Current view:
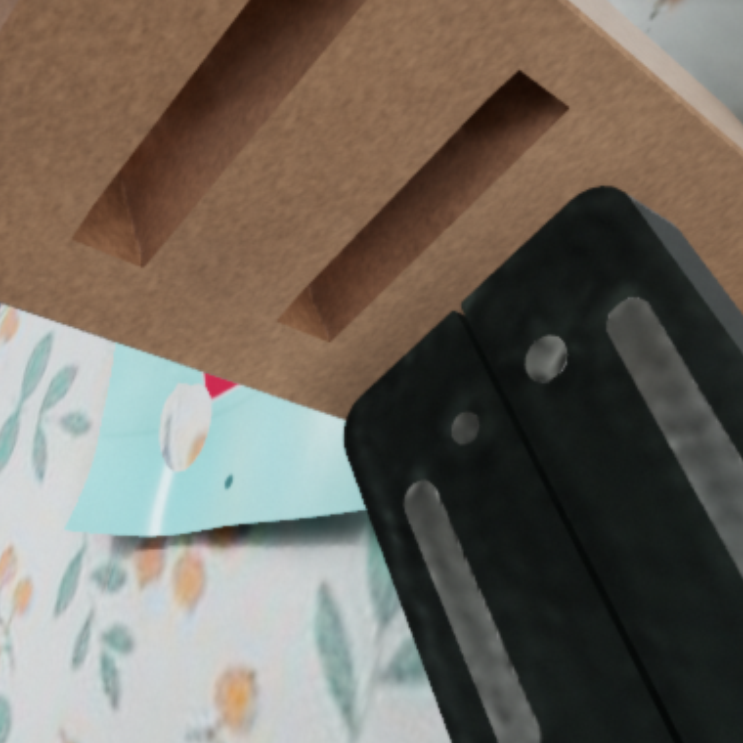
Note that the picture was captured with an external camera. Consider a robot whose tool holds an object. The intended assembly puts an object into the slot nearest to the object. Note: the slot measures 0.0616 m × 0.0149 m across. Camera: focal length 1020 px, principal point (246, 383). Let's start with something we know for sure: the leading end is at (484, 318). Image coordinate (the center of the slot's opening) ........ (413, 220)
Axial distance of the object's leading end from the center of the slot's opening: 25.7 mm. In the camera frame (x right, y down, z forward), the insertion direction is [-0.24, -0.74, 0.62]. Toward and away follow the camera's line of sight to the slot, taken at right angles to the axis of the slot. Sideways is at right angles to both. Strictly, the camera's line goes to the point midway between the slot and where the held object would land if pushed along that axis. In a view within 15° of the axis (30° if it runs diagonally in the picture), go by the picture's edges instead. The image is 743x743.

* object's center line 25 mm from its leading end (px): (548, 439)
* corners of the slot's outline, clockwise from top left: (517, 68), (570, 107), (329, 342), (273, 320)
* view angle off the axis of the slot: 47°
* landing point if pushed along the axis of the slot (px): (428, 216)
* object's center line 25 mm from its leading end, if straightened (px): (549, 439)
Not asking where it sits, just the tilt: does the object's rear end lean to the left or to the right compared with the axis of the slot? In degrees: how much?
1° left
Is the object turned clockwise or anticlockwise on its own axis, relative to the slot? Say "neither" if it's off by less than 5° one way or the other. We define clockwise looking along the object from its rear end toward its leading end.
neither
